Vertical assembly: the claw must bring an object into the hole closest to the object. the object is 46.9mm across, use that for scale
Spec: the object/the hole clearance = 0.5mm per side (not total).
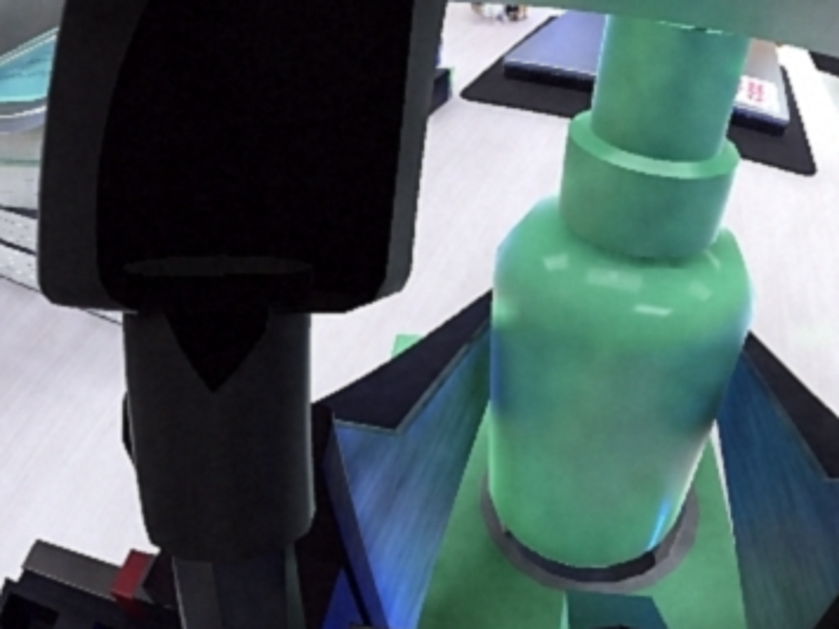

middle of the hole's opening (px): [591, 497]
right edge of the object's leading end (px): [676, 506]
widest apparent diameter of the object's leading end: 186 px
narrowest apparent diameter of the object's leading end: 148 px
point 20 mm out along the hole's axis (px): [602, 447]
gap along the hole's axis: 3 mm
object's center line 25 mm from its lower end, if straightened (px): [598, 421]
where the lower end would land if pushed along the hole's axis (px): [583, 494]

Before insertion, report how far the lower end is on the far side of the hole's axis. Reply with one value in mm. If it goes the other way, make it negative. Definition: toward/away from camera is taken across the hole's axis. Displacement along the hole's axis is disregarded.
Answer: 1
